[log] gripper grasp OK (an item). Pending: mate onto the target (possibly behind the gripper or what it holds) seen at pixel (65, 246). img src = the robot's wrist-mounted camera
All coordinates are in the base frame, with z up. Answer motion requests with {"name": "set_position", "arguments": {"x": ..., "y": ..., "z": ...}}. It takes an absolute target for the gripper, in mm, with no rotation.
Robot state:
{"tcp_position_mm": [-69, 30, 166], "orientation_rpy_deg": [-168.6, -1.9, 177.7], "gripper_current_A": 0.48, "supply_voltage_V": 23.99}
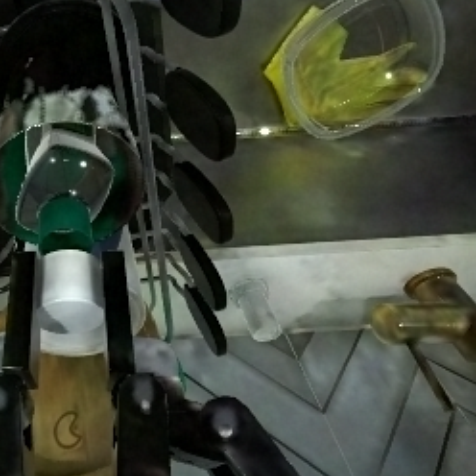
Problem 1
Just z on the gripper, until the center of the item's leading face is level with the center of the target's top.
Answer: {"name": "set_position", "arguments": {"x": -69, "y": 30, "z": 153}}
